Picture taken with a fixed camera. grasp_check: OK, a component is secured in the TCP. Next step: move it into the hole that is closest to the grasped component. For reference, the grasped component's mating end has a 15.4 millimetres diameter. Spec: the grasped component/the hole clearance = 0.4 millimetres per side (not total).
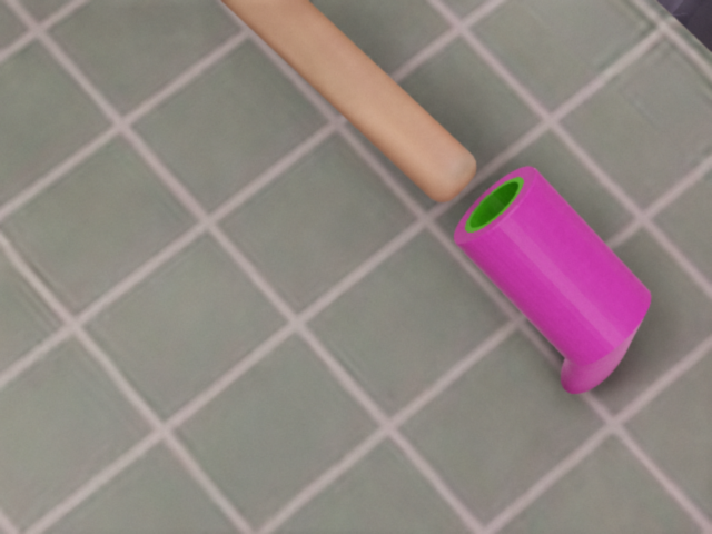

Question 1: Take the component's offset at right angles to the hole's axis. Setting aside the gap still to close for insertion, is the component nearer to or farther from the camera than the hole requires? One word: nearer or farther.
farther

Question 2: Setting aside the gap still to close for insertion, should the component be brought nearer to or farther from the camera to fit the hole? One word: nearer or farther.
nearer

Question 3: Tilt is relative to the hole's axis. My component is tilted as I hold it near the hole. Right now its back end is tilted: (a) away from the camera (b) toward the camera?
a

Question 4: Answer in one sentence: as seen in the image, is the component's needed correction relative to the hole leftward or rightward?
Its needed correction is rightward.

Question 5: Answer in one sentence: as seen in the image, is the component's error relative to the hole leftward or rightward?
Its error is leftward.

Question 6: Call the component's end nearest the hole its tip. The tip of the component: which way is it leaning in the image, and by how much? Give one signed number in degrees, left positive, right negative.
-3°
